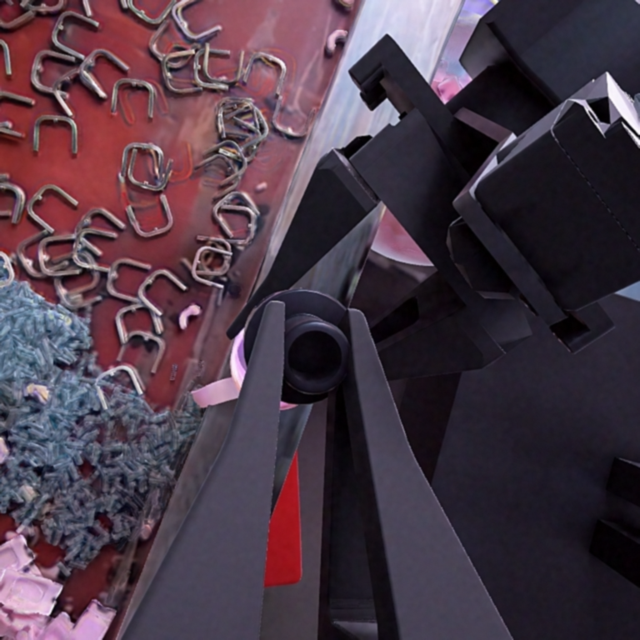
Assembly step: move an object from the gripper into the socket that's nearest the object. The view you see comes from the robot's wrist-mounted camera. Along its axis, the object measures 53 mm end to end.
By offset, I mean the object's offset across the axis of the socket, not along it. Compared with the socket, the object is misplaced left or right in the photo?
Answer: Right

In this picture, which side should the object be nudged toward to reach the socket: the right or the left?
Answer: It should be nudged toward the left.

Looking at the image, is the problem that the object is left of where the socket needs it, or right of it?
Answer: It's right of it.

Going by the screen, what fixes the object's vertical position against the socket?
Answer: Bring it lower

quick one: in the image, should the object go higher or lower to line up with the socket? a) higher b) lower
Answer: b

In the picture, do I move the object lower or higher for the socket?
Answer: Move it lower in the picture.
